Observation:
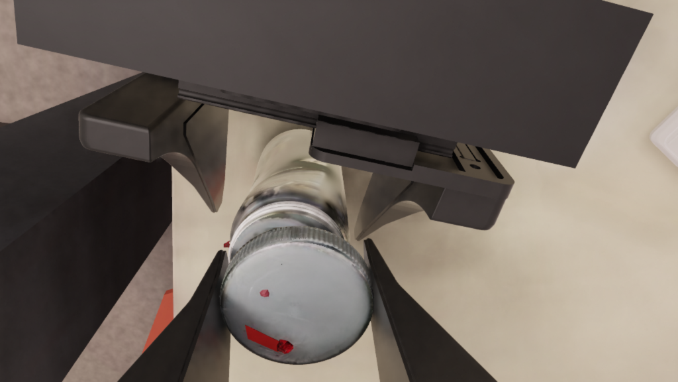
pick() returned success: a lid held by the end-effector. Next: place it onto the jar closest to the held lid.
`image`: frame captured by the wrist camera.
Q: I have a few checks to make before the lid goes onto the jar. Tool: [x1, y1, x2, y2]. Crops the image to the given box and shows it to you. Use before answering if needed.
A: [160, 120, 410, 370]
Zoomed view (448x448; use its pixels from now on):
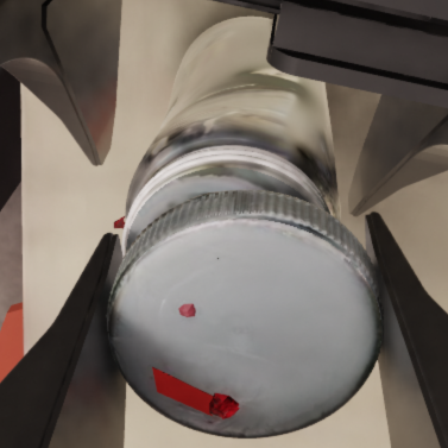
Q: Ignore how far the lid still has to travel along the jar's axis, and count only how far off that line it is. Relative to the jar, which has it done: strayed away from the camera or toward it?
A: away
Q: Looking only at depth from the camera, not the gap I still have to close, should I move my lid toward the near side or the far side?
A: Toward the near side.
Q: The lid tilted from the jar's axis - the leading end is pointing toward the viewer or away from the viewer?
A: Toward
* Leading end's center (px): (248, 303)
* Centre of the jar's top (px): (229, 259)
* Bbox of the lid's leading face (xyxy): [116, 187, 380, 404]
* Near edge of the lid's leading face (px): (261, 187)
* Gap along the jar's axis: 14.2 mm
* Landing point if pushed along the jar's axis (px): (251, 264)
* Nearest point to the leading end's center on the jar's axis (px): (224, 297)
